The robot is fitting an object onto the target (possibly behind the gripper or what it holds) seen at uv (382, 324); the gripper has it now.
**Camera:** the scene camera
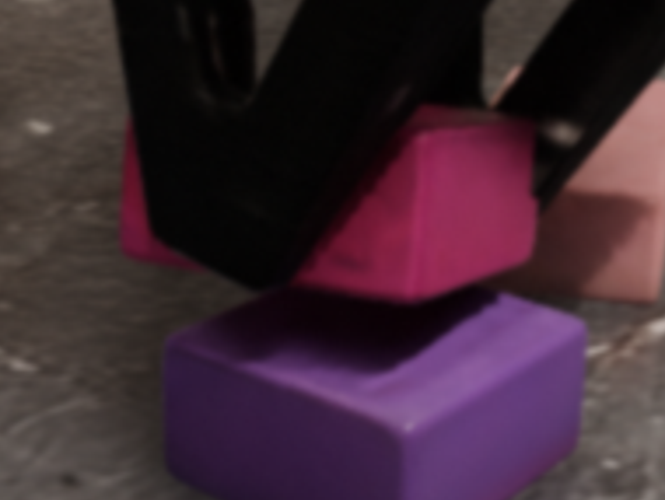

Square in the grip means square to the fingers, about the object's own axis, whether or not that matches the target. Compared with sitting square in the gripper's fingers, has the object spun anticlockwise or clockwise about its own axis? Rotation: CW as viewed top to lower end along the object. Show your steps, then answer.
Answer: Across its lower end, its midline runs from (203, 241) to (480, 283)
Square in the fingers, that would run from (220, 238) to (466, 287)
So it's rolled about 11° anticlockwise
So: Anticlockwise

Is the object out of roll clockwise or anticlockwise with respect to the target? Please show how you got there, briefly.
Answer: Across its lower end, its midline runs from (203, 241) to (480, 283)
Matched to the target, that would run from (222, 238) to (464, 288)
So it's rolled about 12° anticlockwise
So: Anticlockwise

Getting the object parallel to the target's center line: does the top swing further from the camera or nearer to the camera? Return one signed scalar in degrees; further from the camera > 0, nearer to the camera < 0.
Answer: -12

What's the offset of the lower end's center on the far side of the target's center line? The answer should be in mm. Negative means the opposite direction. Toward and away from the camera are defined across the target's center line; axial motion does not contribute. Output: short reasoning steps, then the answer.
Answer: Lower end at (337, 262), target at (382, 324)
Gap along the axis ≈ 4.8 mm
Pushed straight on, it lands at (336, 306)
Its miss has a component of 17.3 px further from the camera
Scale that way ≈ 4.19 px/mm
Offset = 17.3 / 4.19 = 4.1 mm
So: +4.1
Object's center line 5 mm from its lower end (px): (341, 211)
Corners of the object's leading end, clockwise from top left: (112, 260), (278, 226), (534, 263), (414, 308)
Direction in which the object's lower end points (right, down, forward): [-0.09, 0.99, 0.11]
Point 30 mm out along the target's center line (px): (392, 20)
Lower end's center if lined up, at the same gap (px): (384, 279)
